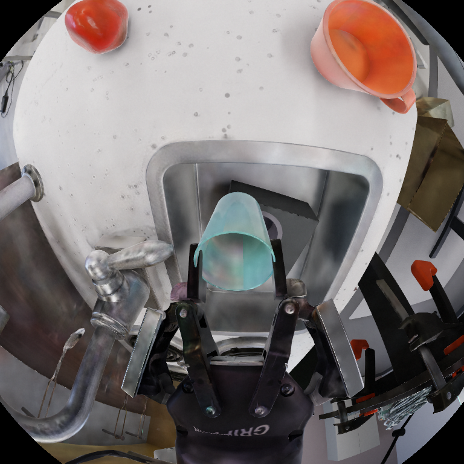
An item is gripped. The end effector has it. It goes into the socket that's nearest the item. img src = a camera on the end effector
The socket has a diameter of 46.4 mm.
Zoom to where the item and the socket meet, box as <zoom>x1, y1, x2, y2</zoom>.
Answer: <zoom>140, 110, 330, 300</zoom>
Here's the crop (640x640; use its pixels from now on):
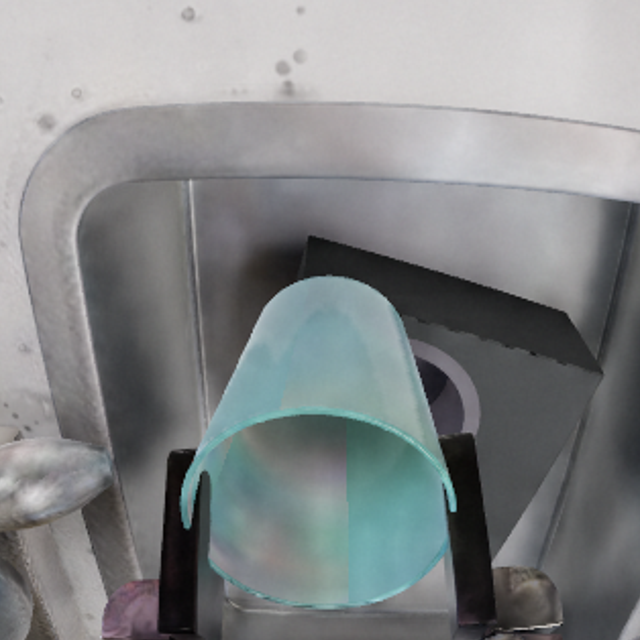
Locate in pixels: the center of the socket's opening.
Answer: (383, 421)
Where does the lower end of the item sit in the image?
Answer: (330, 343)
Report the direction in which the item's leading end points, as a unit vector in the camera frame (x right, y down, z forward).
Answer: [0.05, -0.55, 0.84]
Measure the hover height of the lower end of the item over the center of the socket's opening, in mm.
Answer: 6
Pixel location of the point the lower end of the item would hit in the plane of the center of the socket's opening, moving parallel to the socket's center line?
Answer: (330, 333)
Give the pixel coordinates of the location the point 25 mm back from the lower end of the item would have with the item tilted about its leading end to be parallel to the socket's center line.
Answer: (328, 397)
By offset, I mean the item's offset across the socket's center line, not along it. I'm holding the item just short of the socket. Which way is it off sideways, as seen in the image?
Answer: Left.
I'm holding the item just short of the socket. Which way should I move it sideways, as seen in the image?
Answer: Right.
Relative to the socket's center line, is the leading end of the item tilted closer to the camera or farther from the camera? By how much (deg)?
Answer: 1.3 degrees farther
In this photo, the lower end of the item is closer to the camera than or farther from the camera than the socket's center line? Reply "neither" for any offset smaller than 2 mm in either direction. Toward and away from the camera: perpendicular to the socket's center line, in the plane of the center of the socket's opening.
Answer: Closer
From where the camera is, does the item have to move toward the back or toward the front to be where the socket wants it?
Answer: back
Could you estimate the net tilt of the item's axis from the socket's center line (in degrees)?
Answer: 1.3
